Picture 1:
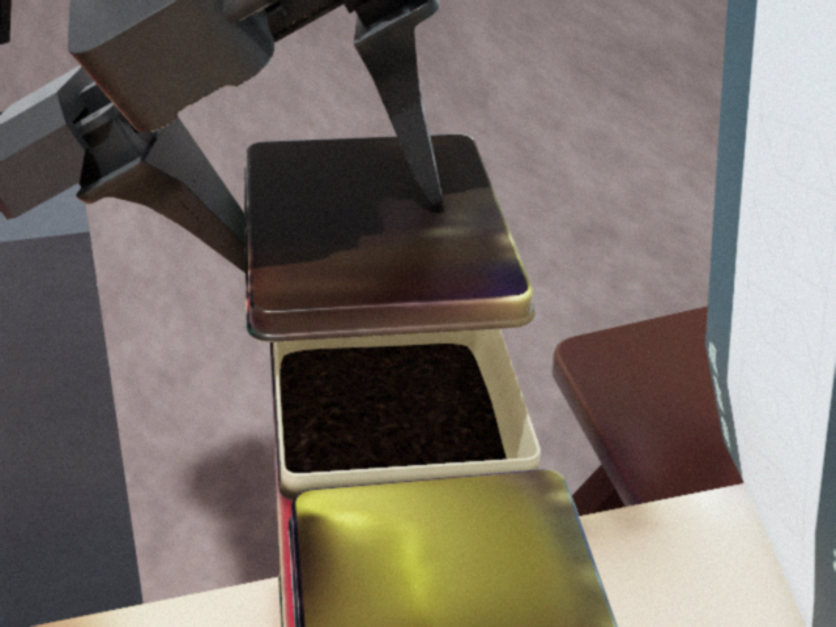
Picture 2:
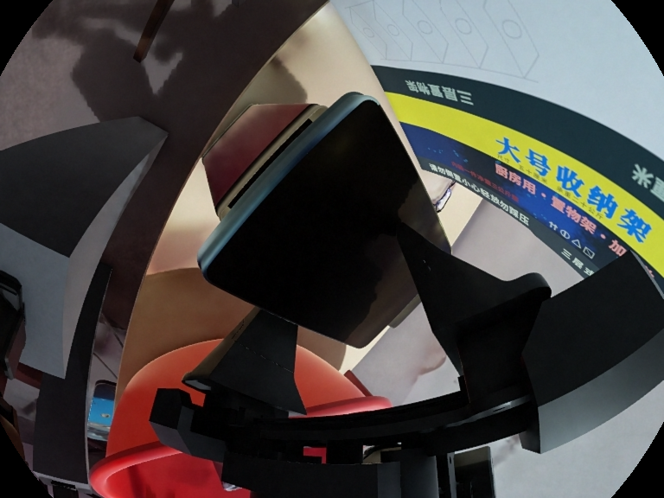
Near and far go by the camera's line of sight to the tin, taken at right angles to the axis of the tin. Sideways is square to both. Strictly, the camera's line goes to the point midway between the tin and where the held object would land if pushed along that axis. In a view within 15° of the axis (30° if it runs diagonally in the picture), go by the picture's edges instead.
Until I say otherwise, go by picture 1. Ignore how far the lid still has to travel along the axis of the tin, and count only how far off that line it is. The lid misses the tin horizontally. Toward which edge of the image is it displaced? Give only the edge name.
left

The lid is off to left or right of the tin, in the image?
Left

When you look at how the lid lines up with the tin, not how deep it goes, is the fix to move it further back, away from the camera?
No
